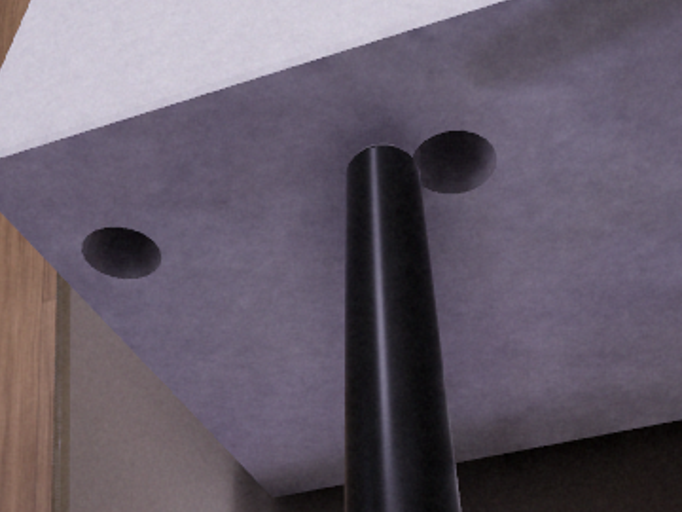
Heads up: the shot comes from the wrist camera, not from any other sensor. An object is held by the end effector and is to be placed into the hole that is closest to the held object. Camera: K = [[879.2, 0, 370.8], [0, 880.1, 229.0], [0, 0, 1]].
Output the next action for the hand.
Swing the object's rear end 4° away from the viewer, pivoting on its leading end. Shift the object 4.7 mm to the right and 4.4 mm away from the viewer. Then guide it straight in.
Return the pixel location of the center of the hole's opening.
(453, 163)
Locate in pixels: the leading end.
(381, 166)
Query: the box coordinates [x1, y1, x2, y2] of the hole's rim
[411, 130, 496, 194]
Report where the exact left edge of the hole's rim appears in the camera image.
(410, 167)
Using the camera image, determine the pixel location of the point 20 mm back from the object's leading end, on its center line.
(398, 442)
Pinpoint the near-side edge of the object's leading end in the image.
(378, 136)
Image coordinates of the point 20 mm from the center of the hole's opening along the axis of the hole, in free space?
(486, 417)
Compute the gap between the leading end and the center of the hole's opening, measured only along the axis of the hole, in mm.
4.4 mm
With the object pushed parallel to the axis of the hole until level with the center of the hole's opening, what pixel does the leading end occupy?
(379, 120)
